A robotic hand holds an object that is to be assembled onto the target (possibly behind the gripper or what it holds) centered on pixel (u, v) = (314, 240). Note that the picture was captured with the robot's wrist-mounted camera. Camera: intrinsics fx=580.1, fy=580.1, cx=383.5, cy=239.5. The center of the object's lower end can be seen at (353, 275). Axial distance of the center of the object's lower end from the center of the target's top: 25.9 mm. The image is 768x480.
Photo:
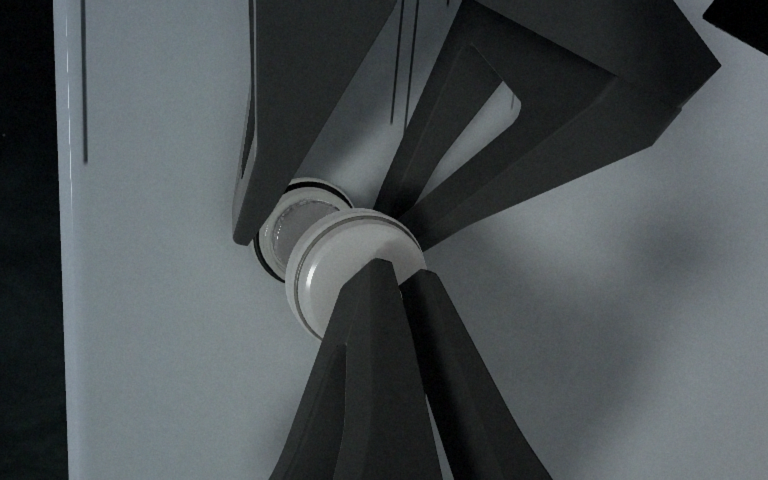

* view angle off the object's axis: 25 degrees
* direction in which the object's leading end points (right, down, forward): [-0.36, -0.22, 0.91]
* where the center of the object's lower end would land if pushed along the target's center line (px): (318, 246)
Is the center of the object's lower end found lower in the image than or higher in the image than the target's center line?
lower
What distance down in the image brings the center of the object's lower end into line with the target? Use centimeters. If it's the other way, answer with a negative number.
-0.2
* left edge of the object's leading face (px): (284, 284)
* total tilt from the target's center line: 2 degrees
